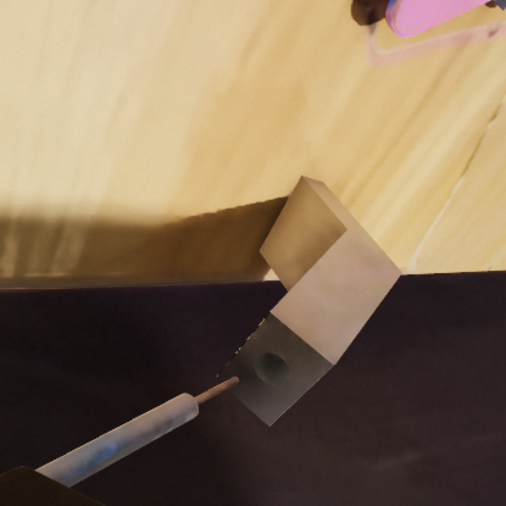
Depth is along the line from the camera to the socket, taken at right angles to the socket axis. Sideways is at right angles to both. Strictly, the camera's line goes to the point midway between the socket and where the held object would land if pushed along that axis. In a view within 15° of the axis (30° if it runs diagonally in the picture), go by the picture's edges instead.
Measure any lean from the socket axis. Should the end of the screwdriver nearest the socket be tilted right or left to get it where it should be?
left

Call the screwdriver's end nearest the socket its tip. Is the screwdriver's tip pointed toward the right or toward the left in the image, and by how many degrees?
Toward the right, 15°

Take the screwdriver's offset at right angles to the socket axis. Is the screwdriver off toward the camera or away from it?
away

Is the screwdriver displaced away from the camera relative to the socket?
Yes

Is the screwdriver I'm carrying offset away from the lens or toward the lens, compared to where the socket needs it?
It's offset away from the lens.

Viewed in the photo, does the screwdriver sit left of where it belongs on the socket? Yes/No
Yes
